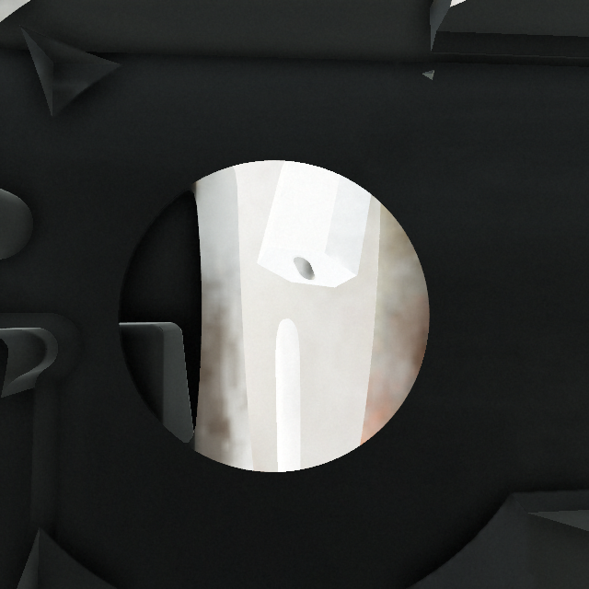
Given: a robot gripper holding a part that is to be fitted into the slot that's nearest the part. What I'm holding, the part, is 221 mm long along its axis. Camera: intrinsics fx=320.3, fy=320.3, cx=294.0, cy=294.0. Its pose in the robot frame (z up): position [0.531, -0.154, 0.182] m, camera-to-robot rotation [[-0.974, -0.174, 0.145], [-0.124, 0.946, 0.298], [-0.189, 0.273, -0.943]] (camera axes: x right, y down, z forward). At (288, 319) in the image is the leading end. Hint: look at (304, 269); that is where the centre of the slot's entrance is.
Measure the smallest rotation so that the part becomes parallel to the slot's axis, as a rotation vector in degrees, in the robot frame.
[1, 7, -11]
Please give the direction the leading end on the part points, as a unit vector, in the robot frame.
[0.22, -0.83, -0.51]
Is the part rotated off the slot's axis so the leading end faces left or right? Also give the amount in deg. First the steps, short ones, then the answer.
Leading end at (288, 319)
30 mm back along its center line: (289, 410)
If it were straight, that would be at (268, 408)
The difference has a component of 20.6 px right
At about 3.08 px/mm, that's 20.6 / 3.08 = 6.7 mm
Its back end leans asin(6.7 / 30) = 13° that way, so its leading end points left
Answer: Left, 13°
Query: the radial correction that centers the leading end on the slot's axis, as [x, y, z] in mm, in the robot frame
[-2.0, 0.1, -0.2]
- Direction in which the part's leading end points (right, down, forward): [-0.02, -0.96, 0.27]
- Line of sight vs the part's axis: 79°
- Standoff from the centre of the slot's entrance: 19.4 mm
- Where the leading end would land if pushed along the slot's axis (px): (299, 268)
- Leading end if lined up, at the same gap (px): (293, 320)
